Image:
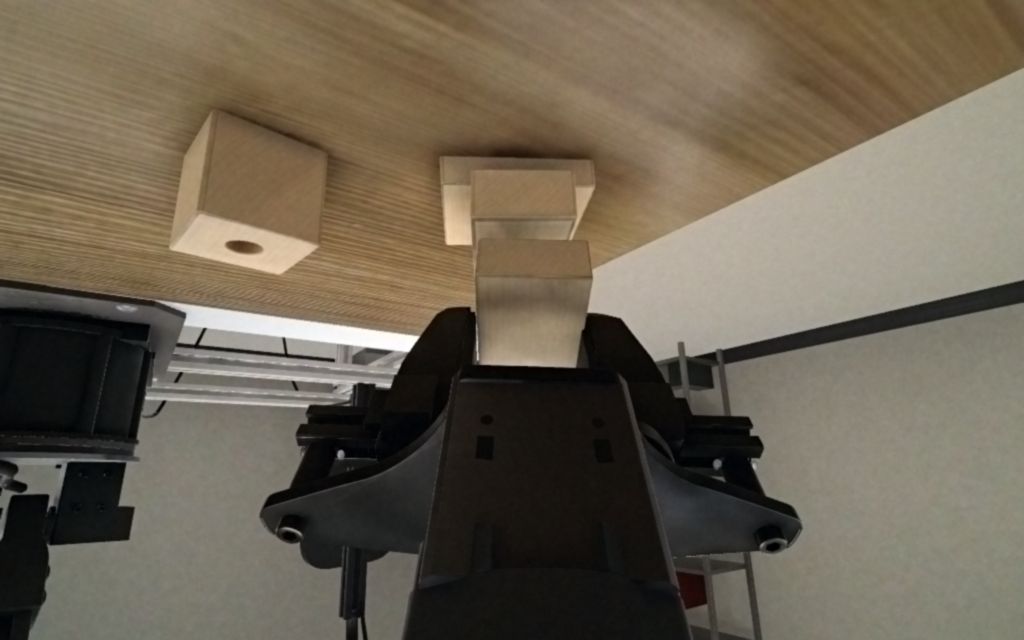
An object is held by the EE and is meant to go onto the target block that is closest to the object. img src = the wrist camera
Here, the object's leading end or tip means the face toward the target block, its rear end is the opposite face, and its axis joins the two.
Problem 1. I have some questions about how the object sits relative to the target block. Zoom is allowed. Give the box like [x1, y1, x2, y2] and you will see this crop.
[420, 140, 700, 420]
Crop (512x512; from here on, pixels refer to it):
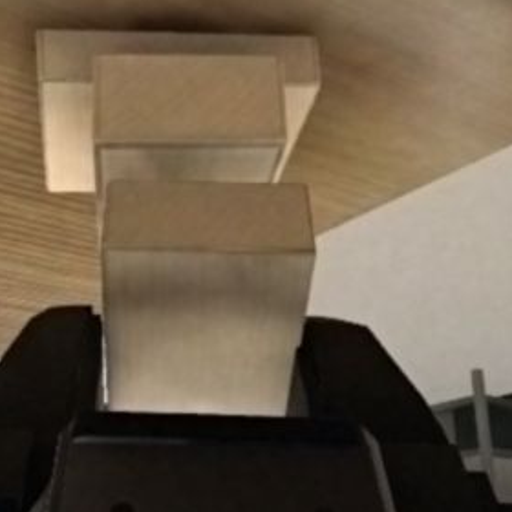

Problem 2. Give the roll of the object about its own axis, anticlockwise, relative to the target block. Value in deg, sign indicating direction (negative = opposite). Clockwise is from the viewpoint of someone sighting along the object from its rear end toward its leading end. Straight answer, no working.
1.0

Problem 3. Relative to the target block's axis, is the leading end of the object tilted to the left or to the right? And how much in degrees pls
Right, 1.0°

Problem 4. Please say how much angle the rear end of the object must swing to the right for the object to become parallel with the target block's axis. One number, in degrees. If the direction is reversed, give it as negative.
1.0

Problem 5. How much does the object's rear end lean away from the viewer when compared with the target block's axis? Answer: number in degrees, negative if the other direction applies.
-26.5

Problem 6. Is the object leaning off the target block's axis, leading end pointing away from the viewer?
Yes

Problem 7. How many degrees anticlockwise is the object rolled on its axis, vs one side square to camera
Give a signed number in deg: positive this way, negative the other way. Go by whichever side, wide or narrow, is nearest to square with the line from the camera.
-3.1

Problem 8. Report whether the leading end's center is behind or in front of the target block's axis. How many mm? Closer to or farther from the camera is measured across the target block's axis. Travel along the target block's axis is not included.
In front, 5.3 mm

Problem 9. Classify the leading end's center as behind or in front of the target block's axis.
In front
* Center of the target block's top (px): (180,224)
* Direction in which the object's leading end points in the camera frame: [0.01, -0.73, 0.68]
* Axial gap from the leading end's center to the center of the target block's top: 20.0 mm
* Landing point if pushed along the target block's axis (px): (194,211)
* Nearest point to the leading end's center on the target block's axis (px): (183,332)
